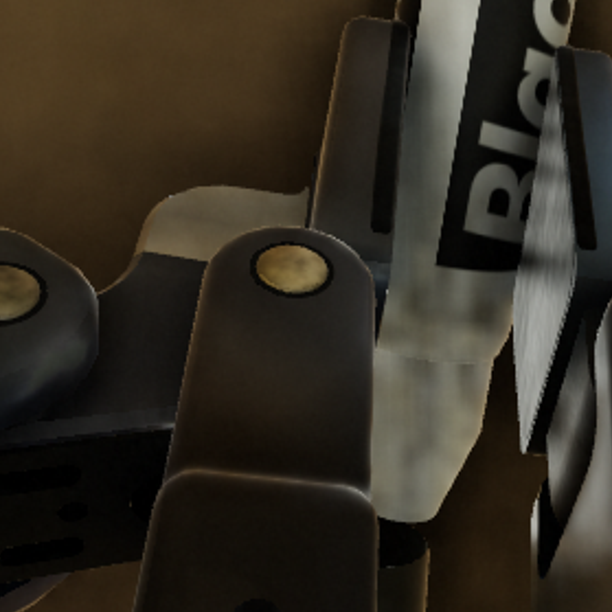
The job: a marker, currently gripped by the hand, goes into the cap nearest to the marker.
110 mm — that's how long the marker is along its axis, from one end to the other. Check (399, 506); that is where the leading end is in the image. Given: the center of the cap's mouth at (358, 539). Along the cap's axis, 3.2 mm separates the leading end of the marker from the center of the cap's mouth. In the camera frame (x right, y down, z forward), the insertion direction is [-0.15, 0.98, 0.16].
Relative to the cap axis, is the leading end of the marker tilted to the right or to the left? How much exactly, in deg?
1 degree left
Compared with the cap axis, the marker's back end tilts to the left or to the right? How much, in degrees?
1 degree right
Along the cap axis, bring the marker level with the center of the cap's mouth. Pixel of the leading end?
(395, 534)
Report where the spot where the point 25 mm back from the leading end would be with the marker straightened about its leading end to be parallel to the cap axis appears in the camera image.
(433, 282)
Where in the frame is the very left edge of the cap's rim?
(289, 529)
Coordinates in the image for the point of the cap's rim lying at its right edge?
(426, 548)
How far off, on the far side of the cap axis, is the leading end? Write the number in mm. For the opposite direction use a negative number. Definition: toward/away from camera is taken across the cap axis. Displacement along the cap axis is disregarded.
2.7
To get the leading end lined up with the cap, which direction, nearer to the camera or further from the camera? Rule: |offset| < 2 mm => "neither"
Nearer
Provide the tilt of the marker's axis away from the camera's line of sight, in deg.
68
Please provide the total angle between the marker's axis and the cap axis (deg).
1
